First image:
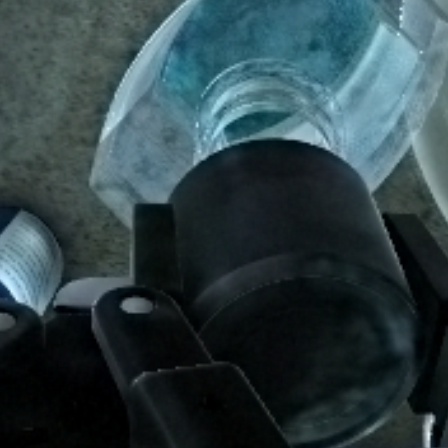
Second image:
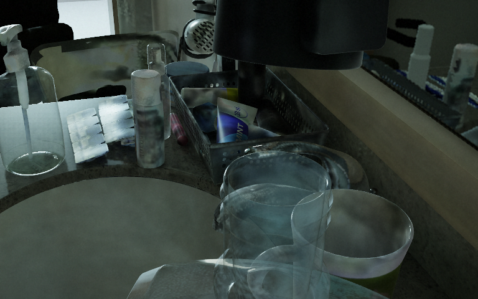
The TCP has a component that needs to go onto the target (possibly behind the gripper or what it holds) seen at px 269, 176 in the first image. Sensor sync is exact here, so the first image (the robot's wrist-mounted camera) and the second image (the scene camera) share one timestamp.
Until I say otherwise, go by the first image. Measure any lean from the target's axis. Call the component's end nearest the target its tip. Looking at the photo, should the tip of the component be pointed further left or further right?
It should be pointed further right.
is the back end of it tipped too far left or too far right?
right
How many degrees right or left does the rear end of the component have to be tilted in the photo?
8° left.
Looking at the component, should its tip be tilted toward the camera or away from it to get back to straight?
away
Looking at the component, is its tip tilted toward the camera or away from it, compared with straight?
toward
